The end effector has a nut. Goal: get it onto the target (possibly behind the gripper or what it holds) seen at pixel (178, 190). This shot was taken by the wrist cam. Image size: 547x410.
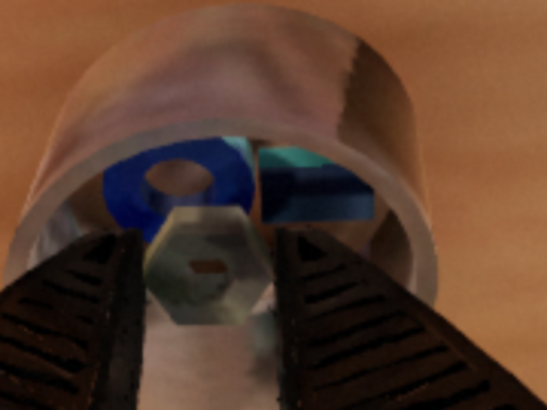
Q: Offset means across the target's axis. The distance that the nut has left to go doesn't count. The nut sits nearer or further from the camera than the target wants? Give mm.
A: Further, 2 mm.
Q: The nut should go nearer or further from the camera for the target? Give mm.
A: Nearer, 2 mm.
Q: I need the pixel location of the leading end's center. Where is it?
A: (209, 252)
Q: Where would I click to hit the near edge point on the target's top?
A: (179, 127)
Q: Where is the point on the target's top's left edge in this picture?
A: (101, 188)
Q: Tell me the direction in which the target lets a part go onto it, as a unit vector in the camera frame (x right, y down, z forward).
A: [0.01, -0.65, 0.76]
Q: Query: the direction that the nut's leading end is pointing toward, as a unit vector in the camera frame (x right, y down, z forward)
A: [0.04, -0.58, 0.81]
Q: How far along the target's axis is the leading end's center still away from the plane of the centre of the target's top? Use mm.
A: 7 mm
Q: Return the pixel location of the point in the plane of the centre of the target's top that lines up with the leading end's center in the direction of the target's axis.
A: (209, 209)
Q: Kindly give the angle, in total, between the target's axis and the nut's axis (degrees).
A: 5.0°
